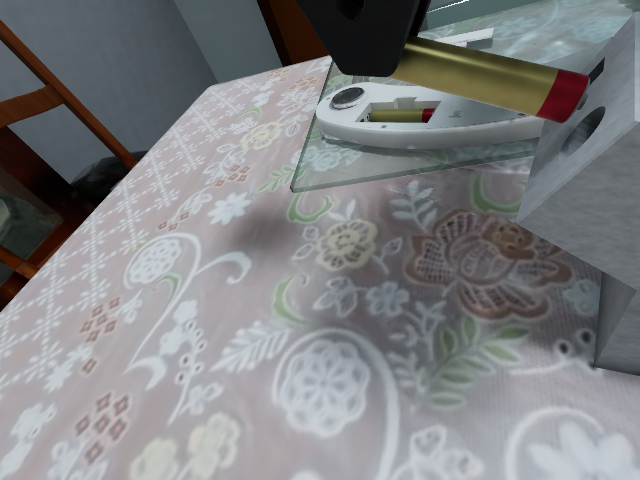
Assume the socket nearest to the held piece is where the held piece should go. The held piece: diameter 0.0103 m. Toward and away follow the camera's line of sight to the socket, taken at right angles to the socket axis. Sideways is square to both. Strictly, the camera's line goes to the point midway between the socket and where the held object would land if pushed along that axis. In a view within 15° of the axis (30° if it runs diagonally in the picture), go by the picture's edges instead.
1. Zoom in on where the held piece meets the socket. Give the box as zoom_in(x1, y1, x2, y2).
zoom_in(330, 0, 640, 310)
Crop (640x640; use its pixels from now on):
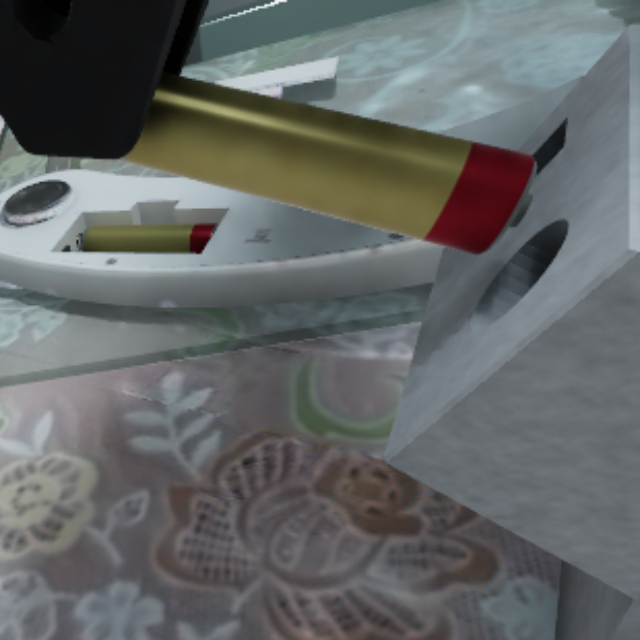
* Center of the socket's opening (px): [516, 276]
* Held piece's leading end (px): [523, 211]
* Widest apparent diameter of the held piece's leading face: 106 px
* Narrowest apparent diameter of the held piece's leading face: 18 px
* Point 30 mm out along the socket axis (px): [263, 150]
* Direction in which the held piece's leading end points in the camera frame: [0.88, 0.38, -0.28]
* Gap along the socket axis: 0.0031 m
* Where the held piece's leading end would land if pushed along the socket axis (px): [550, 224]
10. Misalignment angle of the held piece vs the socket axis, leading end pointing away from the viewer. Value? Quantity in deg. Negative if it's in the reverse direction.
-3
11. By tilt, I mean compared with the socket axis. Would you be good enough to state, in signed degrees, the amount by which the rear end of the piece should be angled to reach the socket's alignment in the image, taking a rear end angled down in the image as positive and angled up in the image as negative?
-11°
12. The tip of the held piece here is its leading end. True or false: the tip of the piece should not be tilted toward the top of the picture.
True
